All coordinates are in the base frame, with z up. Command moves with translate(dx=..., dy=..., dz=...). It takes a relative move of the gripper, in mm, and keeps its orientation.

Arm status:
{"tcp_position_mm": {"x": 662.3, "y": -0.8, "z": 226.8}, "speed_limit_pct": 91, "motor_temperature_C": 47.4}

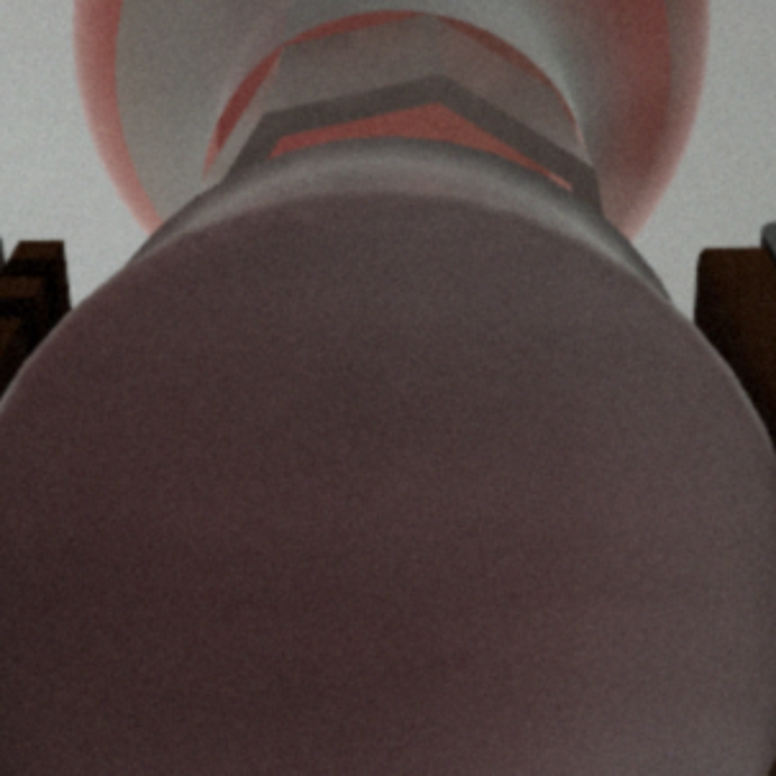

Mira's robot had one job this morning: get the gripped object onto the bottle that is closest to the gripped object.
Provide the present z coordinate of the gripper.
226.8 mm
